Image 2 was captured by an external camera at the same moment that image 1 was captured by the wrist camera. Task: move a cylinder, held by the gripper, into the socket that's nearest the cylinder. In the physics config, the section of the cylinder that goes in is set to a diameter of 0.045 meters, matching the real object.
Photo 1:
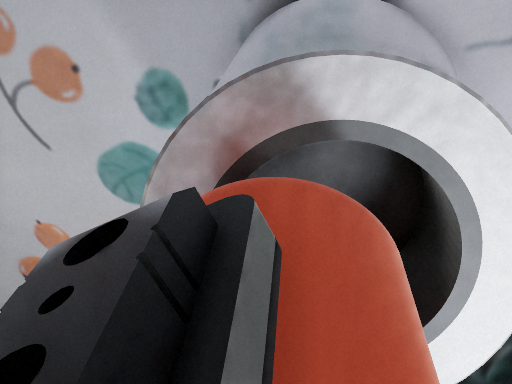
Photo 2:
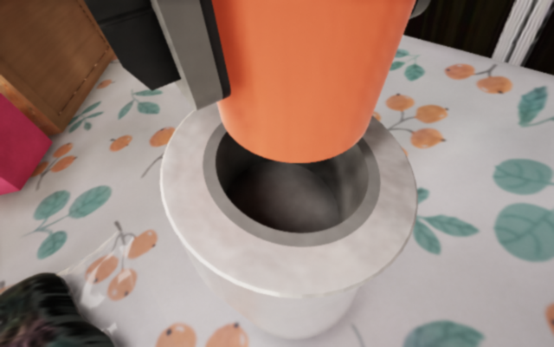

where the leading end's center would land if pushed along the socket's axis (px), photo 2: (288, 133)
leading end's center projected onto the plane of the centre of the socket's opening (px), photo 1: (276, 256)
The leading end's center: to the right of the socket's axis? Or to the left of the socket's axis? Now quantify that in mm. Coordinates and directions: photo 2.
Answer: left, 3.5 mm
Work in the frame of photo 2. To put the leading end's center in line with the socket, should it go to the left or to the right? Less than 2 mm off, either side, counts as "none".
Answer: right
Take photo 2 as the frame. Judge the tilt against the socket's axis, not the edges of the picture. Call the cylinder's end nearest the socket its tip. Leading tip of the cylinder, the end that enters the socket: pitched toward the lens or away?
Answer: Away
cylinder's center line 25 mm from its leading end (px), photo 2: (297, 19)
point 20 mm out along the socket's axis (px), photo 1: (342, 316)
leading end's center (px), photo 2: (293, 106)
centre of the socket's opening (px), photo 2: (293, 160)
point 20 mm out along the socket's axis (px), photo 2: (305, 111)
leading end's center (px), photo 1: (273, 287)
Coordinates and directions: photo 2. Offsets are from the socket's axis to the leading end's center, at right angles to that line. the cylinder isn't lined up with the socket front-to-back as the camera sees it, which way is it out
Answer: back, away from the camera
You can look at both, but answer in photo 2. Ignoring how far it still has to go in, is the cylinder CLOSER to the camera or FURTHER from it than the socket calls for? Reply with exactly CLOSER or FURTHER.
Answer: FURTHER
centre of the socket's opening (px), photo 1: (334, 258)
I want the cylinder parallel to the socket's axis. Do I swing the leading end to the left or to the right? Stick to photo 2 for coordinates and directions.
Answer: left
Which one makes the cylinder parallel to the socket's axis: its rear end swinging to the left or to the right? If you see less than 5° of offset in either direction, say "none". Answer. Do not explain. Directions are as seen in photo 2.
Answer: right
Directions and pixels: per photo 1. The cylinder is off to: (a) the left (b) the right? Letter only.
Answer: a
